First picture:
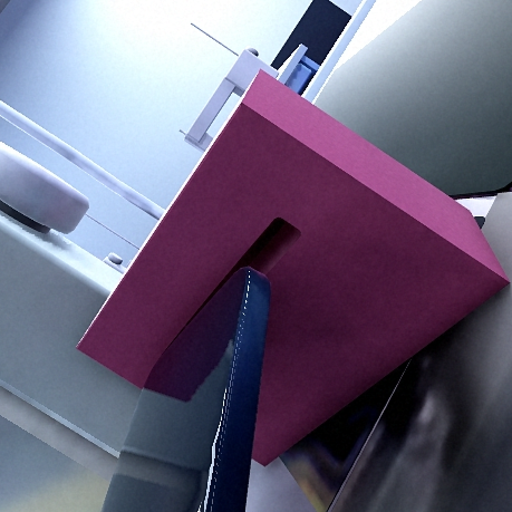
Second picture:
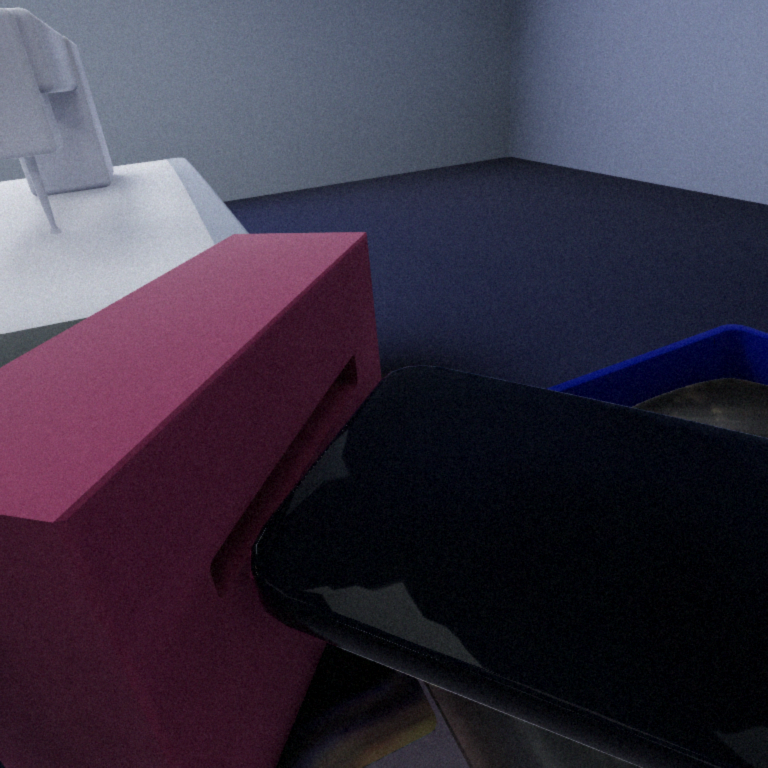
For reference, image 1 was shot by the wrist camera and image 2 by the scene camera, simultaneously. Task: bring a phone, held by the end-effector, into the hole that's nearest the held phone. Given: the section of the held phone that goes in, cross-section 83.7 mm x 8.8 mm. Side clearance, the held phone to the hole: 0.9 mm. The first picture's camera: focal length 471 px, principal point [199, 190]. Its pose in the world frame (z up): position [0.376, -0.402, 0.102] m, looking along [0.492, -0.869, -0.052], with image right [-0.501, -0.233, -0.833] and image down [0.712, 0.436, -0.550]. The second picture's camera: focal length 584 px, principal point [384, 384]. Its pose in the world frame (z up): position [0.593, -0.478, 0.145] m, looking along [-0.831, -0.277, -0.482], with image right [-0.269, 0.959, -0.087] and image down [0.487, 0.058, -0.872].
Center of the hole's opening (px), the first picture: [221, 303]
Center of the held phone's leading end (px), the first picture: [202, 322]
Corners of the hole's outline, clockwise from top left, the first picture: [276, 215], [304, 232], [178, 371], [156, 358]
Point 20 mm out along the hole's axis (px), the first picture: [209, 342]
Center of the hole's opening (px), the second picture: [302, 448]
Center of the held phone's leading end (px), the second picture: [330, 452]
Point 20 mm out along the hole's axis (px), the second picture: [380, 456]
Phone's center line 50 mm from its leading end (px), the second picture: [547, 514]
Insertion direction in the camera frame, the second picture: [-0.96, -0.06, 0.28]
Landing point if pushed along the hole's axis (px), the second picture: [293, 448]
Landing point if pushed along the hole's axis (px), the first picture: [208, 305]

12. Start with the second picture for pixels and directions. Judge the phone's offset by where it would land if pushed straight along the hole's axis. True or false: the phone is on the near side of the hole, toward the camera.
True

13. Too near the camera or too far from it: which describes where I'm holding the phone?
Too near the camera.

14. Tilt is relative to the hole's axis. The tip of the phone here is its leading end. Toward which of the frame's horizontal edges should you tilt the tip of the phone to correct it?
Toward the bottom edge

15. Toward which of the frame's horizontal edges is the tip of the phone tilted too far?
Toward the top edge

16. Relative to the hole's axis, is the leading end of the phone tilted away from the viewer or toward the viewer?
Away

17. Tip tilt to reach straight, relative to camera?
1.9° toward the camera.

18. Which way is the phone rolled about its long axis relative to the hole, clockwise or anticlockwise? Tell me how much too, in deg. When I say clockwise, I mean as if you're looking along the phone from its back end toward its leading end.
Anticlockwise, 1.2°

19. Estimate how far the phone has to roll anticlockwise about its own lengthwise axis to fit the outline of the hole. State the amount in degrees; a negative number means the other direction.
-1.2

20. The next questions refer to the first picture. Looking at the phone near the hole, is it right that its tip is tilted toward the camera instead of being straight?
Yes

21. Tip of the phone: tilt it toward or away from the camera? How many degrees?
Away, 9.0°
